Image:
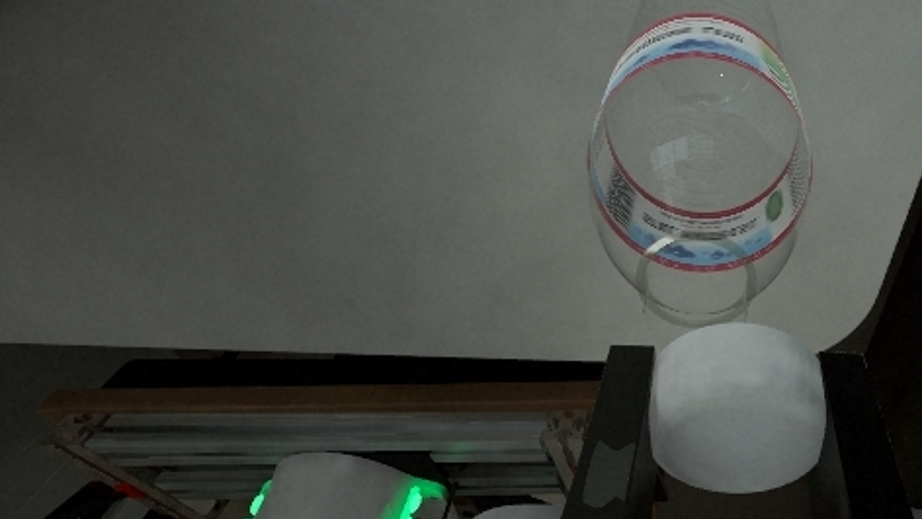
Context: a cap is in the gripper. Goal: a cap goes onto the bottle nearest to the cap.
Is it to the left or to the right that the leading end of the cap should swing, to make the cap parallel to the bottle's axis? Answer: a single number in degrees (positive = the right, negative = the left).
-1.7
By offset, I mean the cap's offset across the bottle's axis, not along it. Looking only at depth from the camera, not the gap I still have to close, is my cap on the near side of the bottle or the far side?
It's on the near side.
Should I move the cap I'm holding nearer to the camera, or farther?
I should move it farther.
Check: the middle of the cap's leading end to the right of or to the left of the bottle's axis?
right
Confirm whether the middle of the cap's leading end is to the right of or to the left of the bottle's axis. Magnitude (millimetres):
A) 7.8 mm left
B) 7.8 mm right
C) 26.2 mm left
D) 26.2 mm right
B
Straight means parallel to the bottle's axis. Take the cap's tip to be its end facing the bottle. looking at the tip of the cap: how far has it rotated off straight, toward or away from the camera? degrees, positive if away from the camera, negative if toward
+3.2°
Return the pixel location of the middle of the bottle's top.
[695, 315]
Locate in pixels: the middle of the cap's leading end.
[736, 388]
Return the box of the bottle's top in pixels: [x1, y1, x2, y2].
[643, 273, 747, 351]
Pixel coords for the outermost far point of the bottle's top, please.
[696, 351]
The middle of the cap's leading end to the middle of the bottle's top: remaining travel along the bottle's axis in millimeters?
29.9 mm
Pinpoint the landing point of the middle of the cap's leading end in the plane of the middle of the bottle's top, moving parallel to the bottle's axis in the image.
[733, 273]
